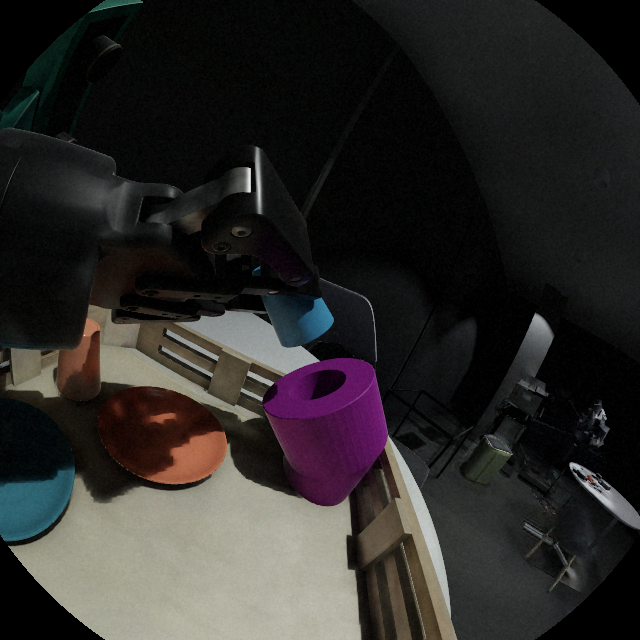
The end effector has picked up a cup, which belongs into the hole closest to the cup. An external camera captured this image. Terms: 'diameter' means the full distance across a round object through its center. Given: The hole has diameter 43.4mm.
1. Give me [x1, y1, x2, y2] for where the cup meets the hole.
[230, 270, 430, 470]
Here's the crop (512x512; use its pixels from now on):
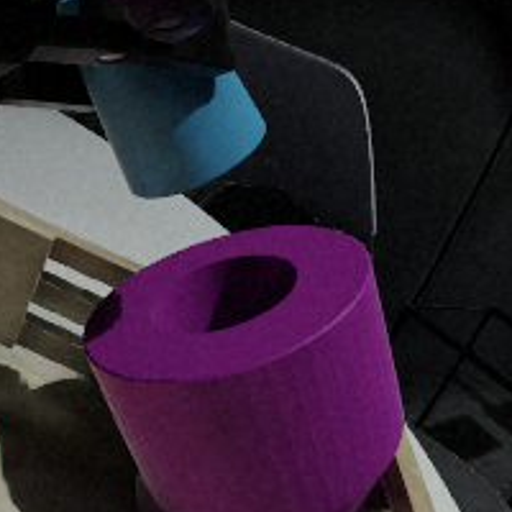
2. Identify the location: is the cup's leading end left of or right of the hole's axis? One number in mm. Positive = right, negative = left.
4.6
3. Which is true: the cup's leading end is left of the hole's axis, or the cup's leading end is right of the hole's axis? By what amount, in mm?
right, 4.6 mm
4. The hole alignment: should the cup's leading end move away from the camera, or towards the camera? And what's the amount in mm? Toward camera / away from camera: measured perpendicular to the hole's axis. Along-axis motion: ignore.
towards, 4.0 mm
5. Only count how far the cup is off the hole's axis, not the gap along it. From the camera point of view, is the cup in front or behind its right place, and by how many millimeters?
Behind, 4.0 mm
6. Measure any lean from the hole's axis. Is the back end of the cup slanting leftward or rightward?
It slants leftward.
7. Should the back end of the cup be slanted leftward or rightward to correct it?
It should be slanted rightward.
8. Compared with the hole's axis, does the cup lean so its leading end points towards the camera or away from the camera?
away
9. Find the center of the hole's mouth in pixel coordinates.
[222, 291]
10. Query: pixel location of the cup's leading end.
[197, 155]
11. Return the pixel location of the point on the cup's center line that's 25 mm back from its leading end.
[156, 75]
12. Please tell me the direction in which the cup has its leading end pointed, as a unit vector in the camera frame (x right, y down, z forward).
[0.41, 0.85, 0.34]
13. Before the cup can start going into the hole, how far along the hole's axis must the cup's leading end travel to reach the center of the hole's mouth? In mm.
39.1 mm
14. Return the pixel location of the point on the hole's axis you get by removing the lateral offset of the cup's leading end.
[181, 164]
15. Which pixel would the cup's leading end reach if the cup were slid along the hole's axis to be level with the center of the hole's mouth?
[236, 280]
